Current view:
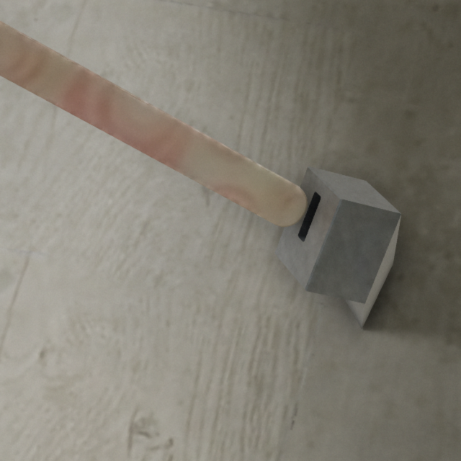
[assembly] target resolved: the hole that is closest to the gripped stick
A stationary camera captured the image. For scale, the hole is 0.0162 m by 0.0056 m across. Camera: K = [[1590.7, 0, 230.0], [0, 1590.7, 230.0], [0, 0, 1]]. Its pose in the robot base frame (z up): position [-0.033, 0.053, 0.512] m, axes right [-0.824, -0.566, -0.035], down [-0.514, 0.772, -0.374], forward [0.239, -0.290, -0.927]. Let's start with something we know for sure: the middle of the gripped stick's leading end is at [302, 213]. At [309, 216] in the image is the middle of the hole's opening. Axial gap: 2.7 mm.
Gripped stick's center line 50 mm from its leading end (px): [170, 141]
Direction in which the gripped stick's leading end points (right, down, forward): [0.83, 0.45, 0.32]
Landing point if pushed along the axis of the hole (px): [309, 215]
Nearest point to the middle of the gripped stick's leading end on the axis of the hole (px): [302, 215]
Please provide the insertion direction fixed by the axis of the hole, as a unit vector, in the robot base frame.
[-0.74, -0.46, -0.49]
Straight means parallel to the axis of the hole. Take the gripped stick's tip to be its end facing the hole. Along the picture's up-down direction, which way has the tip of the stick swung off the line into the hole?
Downward
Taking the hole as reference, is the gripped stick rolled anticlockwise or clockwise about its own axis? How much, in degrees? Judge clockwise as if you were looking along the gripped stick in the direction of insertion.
Anticlockwise, 1°
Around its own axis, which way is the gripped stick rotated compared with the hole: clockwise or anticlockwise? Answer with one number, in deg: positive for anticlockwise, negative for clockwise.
1
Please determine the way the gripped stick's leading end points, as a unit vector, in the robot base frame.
[-0.84, -0.22, -0.50]
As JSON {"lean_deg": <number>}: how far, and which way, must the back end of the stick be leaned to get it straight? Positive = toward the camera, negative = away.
{"lean_deg": 5}
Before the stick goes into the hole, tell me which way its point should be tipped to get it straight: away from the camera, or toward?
Away
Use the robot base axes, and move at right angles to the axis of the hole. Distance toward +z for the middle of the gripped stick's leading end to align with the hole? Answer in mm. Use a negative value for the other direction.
0
